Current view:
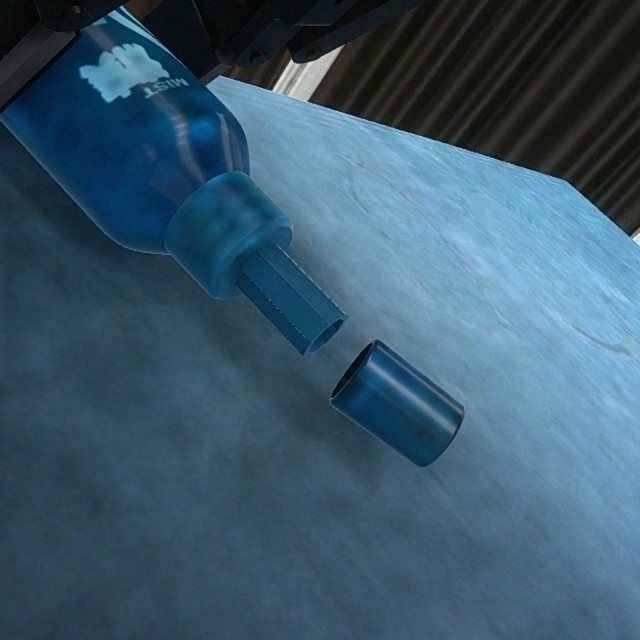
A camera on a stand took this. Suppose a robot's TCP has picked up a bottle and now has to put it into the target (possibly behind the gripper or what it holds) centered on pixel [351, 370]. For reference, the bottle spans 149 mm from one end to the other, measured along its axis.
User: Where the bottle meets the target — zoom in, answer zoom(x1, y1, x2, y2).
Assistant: zoom(70, 220, 380, 530)
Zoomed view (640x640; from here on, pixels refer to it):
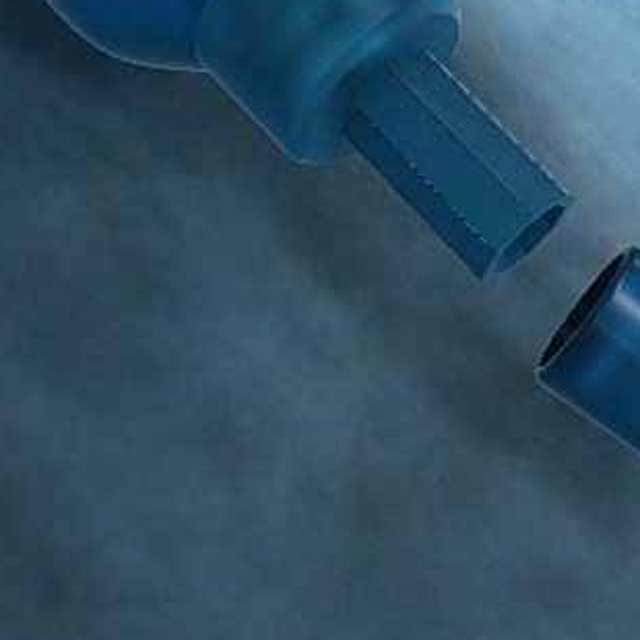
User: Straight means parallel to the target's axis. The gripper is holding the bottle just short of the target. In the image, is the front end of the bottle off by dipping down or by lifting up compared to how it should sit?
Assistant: down
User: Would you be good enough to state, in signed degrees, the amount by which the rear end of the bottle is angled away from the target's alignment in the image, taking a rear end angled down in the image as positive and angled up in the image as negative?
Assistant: -9°
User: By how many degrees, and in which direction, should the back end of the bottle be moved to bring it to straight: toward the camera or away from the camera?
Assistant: 15°, toward the camera
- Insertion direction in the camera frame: [0.80, 0.60, 0.03]
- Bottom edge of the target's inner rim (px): [539, 367]
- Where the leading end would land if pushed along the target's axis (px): [597, 290]
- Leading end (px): [528, 239]
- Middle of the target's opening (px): [581, 309]
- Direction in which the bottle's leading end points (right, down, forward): [0.68, 0.70, -0.23]
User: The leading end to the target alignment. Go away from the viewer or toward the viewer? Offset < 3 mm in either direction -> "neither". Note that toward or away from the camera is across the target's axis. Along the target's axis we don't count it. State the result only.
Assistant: neither
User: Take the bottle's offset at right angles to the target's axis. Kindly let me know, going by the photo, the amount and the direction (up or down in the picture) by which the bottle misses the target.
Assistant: Up, 2.7 mm
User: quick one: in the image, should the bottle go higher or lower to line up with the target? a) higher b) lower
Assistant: b
